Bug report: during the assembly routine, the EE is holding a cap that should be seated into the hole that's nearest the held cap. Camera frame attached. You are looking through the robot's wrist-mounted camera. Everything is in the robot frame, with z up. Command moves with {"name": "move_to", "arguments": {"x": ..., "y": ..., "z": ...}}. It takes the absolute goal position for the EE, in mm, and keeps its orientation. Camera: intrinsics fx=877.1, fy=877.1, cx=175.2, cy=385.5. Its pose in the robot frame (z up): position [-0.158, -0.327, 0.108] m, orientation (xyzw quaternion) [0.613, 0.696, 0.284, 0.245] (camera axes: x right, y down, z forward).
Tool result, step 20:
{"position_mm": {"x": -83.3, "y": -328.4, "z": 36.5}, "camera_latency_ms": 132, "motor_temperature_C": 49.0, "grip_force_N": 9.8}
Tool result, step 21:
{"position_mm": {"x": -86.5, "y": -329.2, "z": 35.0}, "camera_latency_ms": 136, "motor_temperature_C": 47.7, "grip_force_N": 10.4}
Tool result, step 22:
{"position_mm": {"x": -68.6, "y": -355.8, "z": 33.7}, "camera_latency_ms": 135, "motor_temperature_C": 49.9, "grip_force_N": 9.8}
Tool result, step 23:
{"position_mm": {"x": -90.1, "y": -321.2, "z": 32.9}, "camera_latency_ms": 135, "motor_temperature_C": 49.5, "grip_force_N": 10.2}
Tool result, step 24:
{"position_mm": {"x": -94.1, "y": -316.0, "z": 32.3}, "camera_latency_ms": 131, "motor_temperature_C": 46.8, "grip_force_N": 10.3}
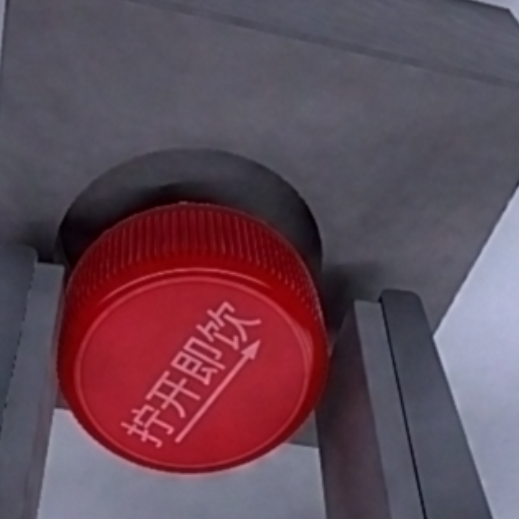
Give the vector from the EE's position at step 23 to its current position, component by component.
{"x": -4.0, "y": 5.2, "z": -0.6}
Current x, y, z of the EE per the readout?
{"x": -94.1, "y": -316.0, "z": 32.3}
